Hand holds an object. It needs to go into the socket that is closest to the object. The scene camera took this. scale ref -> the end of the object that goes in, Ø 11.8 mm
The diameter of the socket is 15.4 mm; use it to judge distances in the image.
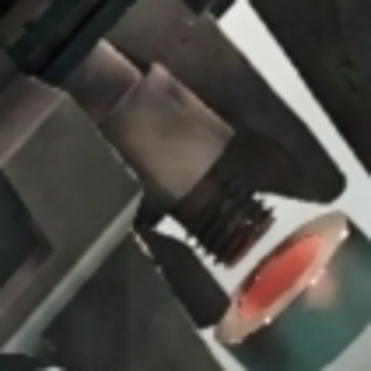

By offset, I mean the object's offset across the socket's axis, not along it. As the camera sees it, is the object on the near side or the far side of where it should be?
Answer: the far side

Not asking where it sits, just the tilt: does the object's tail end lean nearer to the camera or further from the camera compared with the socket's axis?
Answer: further

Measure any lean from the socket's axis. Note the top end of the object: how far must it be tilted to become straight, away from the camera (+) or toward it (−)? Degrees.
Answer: -13°

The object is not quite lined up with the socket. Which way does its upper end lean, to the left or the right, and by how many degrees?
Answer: To the left, 4°

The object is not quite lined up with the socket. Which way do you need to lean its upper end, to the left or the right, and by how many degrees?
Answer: To the right, 4°
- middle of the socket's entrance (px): (279, 275)
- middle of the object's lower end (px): (255, 243)
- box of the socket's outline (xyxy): [238, 234, 320, 317]
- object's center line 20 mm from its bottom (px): (146, 147)
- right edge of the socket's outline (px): (319, 236)
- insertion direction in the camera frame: [0.67, 0.69, 0.29]
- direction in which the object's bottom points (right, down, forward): [0.75, 0.66, 0.07]
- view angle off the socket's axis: 73°
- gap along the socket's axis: 4 mm
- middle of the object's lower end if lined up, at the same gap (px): (258, 254)
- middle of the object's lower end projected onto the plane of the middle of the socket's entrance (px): (276, 265)
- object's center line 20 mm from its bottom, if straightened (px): (155, 143)
